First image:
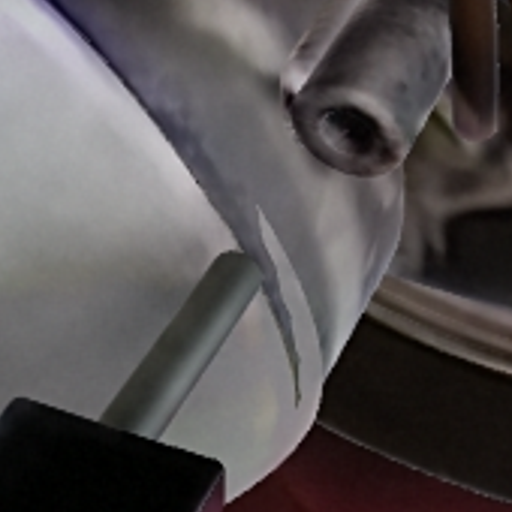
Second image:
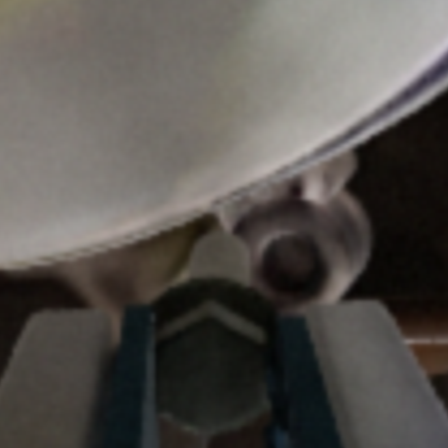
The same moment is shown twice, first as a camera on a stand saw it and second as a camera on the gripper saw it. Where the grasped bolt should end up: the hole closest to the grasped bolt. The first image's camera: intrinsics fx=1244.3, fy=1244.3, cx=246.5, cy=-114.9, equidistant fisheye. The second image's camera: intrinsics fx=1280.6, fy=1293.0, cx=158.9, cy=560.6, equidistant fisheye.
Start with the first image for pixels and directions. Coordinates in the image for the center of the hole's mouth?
(345, 134)
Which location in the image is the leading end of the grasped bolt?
(240, 269)
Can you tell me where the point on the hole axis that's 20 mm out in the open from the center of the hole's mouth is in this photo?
(268, 253)
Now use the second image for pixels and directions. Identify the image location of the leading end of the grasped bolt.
(220, 258)
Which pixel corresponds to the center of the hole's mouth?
(286, 262)
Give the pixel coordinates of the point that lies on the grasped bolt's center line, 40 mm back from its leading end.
(209, 378)
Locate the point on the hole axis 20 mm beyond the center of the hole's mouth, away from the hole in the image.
(255, 289)
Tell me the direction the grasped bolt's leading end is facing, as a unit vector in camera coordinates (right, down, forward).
[0.07, -0.43, 0.90]
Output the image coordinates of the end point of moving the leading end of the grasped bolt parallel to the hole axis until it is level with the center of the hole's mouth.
(257, 233)
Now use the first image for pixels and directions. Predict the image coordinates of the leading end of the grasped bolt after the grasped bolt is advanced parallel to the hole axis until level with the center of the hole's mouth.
(321, 146)
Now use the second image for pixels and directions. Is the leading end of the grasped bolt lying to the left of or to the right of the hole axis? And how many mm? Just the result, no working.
Left, 3 mm
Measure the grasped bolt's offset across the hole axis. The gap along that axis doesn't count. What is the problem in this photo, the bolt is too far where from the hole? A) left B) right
A
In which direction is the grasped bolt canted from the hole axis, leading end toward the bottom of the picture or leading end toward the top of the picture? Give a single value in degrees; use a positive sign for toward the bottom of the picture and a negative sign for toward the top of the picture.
-4
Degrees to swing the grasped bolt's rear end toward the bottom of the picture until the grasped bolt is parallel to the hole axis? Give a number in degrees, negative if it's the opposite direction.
-4
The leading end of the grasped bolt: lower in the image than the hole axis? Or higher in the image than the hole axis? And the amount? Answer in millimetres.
Higher, 3 mm
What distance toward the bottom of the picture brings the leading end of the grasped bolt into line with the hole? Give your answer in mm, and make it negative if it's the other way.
3
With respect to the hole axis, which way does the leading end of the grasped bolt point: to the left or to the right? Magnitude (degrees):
Left, 11°
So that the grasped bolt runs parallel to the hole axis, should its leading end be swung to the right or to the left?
Right
